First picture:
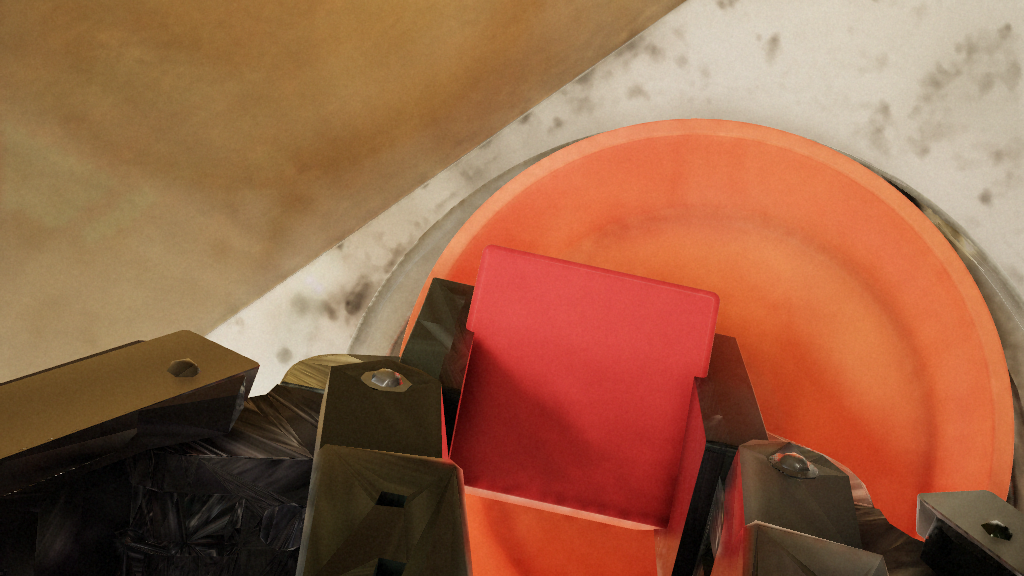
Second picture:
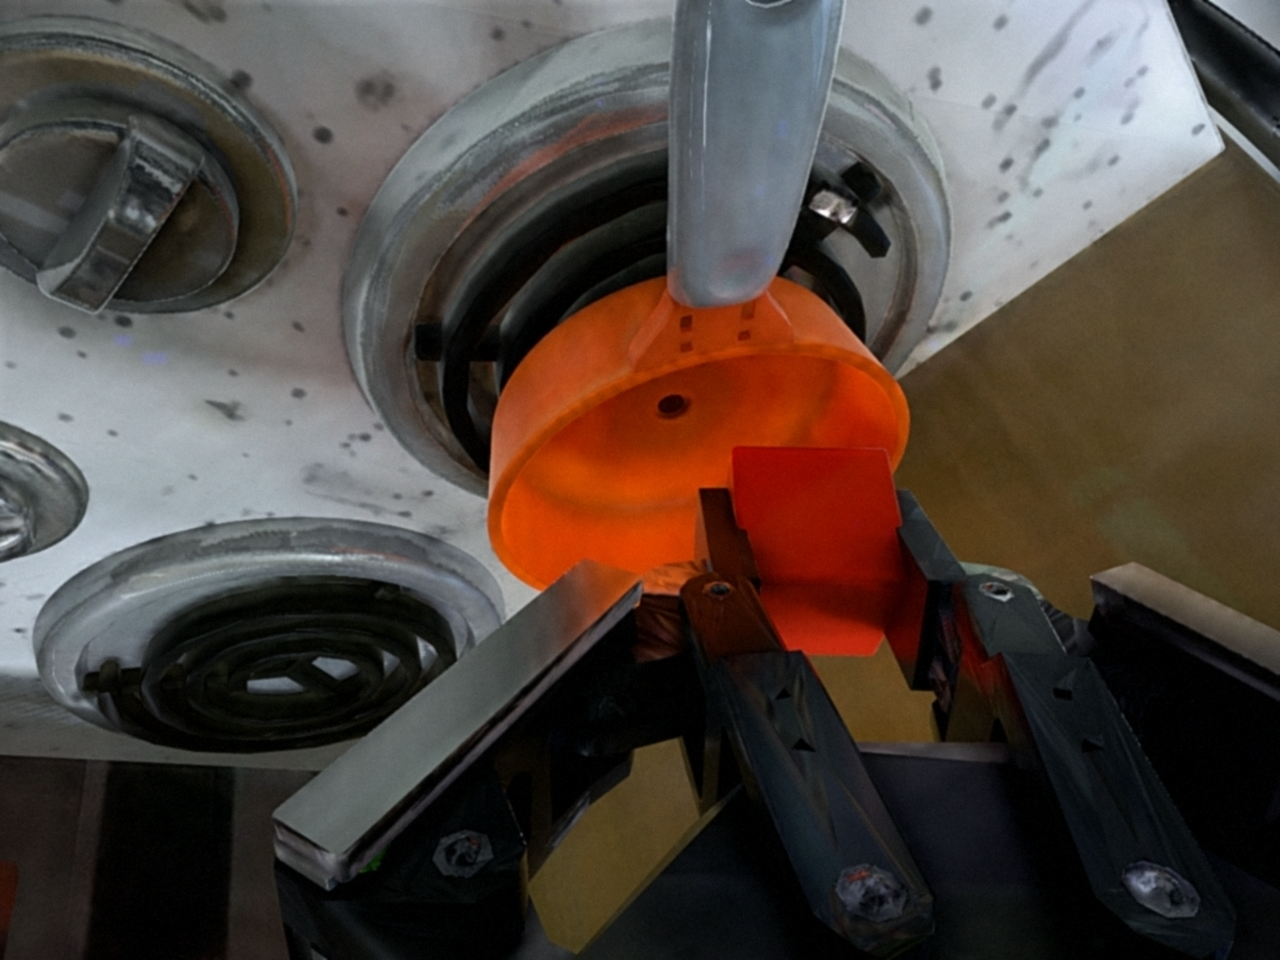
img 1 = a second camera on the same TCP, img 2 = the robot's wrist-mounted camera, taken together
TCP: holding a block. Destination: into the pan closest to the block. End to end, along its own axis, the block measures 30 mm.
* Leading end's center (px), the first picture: (558, 407)
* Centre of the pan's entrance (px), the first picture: (686, 404)
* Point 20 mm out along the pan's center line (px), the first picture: (680, 378)
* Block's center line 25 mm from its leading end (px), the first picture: (576, 387)
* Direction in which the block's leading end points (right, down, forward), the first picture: [-0.05, 0.20, 0.98]
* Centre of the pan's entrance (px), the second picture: (704, 494)
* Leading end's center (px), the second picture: (796, 489)
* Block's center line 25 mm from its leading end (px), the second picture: (810, 599)
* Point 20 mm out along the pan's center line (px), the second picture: (732, 577)
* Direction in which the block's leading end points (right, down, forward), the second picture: [0.01, -0.81, 0.59]
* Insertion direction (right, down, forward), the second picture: [-0.23, -0.80, 0.56]
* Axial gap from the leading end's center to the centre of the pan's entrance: 5.8 mm
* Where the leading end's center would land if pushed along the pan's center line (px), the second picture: (787, 466)
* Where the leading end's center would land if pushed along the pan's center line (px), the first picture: (563, 414)
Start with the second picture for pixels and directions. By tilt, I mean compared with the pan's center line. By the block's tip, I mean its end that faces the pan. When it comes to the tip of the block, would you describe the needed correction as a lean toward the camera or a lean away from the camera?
Toward
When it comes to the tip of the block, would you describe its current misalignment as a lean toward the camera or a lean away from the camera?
Away
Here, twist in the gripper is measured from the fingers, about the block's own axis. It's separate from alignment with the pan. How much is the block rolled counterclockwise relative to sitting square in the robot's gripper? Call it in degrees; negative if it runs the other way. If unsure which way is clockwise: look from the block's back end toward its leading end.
0
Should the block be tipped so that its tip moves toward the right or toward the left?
Its tip should move toward the left.
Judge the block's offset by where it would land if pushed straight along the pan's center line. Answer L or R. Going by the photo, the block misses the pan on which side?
R
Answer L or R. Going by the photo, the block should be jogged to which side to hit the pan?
L
